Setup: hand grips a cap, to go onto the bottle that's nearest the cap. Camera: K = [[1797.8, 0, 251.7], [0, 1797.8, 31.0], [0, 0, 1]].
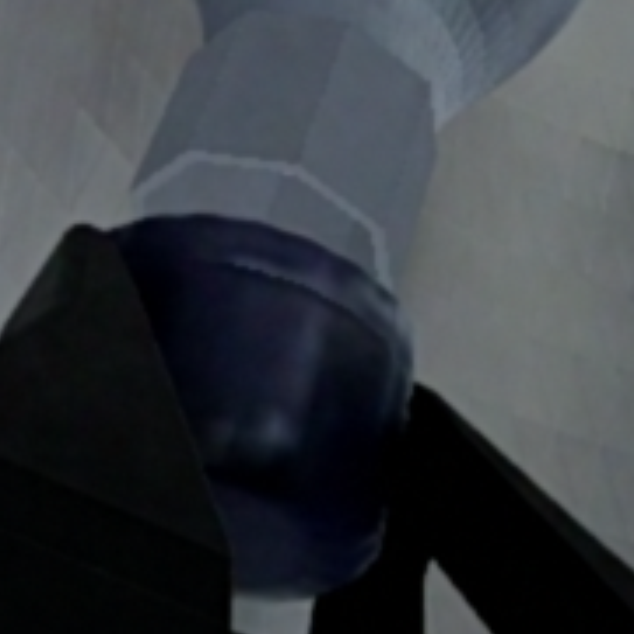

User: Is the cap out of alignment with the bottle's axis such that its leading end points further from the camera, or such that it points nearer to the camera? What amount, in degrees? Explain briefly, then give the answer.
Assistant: If it were straight, the cap would be seen about 56° from end-on
It's seen about 60° from end-on
Its tail end leans 60 - 56 = 4° further from the camera, so its leading end points nearer to the camera
Answer: nearer, 4 degrees
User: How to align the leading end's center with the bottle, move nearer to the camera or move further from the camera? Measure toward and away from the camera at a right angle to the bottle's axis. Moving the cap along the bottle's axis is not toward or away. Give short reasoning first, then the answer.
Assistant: Leading end at (245, 302), bottle at (261, 246)
Gap along the axis ≈ 10.9 mm
Pushed straight on, it lands at (276, 217)
Its miss has a component of 32.2 px nearer to the camera
Scale that way ≈ 5.85 px/mm
Offset = 32.2 / 5.85 = 5.5 mm
Answer: further
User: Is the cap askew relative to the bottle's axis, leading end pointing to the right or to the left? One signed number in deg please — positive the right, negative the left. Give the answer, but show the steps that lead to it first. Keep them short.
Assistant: Leading end at (245, 302)
10 mm back along its center line: (222, 392)
If it were straight, that would be at (214, 386)
The difference has a component of 9.3 px to the right
At about 10.72 px/mm, that's 9.3 / 10.72 = 0.9 mm
Its tail end leans asin(0.9 / 10) = 5° that way, so its leading end points to the left
Answer: -5
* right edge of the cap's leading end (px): (410, 350)
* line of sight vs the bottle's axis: 54 degrees
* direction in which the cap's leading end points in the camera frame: [0.22, -0.75, 0.62]
